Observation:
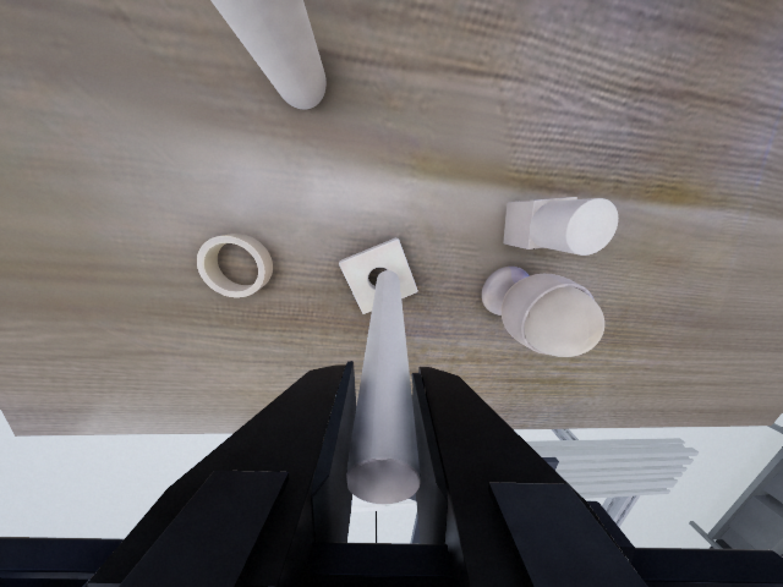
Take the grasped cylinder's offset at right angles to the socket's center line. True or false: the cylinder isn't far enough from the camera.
True

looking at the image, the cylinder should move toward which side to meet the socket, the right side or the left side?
the left side

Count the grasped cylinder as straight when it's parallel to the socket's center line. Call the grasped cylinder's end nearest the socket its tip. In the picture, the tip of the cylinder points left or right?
right

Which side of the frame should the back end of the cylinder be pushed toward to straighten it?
Right

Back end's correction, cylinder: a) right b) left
a

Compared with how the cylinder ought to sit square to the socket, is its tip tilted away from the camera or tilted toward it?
Toward it

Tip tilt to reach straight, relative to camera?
2° away from the camera.
